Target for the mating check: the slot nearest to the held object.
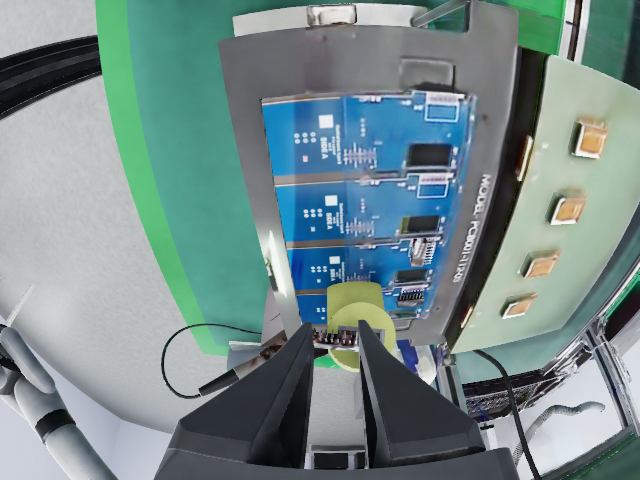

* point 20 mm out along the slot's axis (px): [364, 326]
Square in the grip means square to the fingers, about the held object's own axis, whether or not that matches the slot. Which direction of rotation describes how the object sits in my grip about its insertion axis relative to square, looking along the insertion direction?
Clockwise
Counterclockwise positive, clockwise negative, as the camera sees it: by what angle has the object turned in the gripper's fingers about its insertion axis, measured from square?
-7.4°
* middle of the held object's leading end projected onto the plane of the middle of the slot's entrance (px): [336, 352]
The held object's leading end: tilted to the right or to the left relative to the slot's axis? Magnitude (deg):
1.5° right
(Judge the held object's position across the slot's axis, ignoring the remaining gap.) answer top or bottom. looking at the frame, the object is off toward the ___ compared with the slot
bottom
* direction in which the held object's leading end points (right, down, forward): [0.09, 0.59, 0.80]
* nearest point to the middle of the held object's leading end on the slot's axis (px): [365, 322]
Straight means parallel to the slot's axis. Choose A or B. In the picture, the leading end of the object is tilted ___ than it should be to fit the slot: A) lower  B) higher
A
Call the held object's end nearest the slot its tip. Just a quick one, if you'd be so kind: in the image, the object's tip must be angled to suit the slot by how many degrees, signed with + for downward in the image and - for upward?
-6.3°
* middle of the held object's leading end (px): [336, 344]
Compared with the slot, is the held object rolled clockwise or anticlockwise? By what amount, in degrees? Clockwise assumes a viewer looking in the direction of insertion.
0.4° clockwise
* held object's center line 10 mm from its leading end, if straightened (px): [336, 340]
